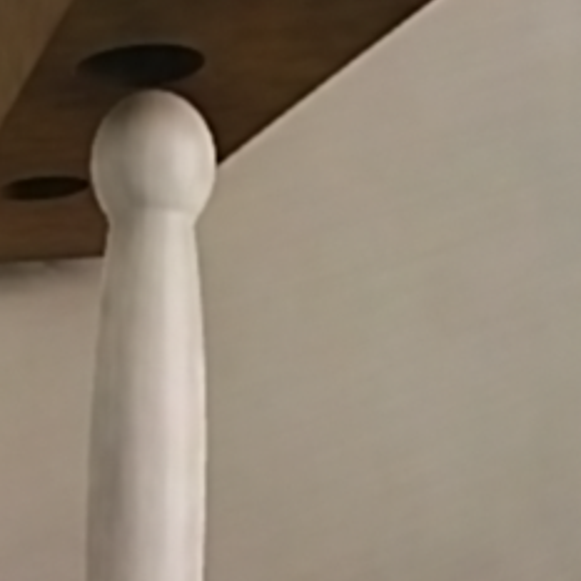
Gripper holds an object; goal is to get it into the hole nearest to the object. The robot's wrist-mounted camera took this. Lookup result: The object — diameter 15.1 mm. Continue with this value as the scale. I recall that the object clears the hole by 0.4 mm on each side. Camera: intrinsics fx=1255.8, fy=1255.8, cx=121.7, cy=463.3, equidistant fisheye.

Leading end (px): (154, 92)
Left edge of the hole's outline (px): (73, 74)
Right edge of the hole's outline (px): (205, 60)
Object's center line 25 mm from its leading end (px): (149, 290)
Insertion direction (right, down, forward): [-0.10, -0.99, 0.01]
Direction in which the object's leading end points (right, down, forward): [0.03, -1.00, 0.02]
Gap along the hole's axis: 0.18 cm
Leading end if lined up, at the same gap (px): (140, 81)
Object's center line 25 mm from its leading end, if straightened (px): (175, 289)
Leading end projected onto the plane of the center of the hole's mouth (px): (153, 78)
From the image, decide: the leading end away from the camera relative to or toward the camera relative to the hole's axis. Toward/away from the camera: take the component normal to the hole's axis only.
Away
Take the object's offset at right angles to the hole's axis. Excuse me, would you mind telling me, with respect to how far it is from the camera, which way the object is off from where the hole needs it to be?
Too far from the camera
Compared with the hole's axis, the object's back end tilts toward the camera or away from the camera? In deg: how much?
0.6° toward
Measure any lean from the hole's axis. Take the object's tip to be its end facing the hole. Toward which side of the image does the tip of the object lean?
Right
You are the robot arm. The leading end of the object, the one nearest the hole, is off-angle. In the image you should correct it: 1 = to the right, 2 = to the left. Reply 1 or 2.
2
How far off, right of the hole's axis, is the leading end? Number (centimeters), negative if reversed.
0.15
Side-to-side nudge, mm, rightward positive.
-1.5 mm
